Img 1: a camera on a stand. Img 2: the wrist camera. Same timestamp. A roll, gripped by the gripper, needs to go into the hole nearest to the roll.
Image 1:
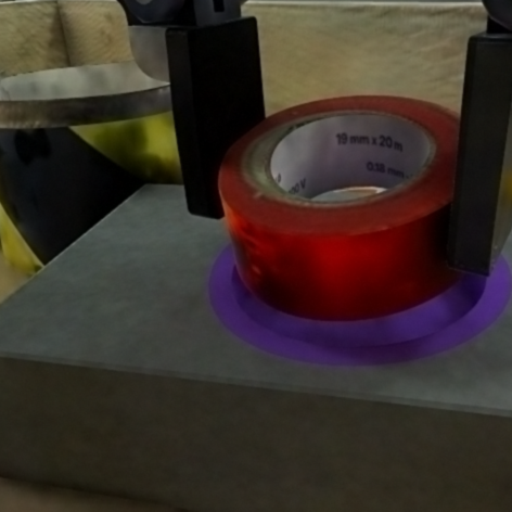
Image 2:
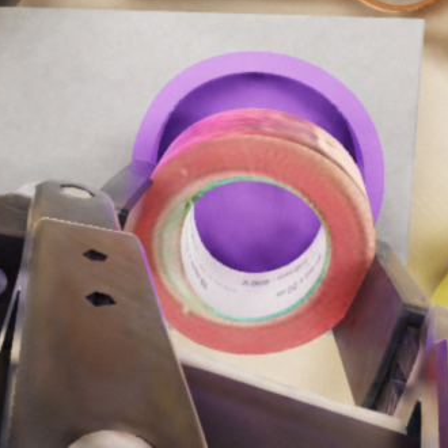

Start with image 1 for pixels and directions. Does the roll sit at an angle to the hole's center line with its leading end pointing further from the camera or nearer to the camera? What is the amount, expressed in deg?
Further, 11°
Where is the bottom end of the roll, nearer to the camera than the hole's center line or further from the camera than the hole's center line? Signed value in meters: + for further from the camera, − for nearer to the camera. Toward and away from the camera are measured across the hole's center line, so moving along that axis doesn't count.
-0.004
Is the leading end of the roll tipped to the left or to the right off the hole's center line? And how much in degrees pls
Right, 5°
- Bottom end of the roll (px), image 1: (353, 229)
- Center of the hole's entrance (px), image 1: (353, 265)
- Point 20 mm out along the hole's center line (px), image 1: (353, 179)
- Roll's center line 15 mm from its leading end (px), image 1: (347, 166)
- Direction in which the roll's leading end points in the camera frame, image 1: [0.14, 0.83, 0.54]
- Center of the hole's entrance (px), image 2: (253, 185)
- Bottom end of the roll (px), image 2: (255, 214)
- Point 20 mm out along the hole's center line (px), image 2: (253, 207)
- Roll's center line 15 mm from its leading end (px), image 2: (250, 248)
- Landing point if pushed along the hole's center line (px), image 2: (255, 201)
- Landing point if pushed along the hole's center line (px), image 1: (354, 275)
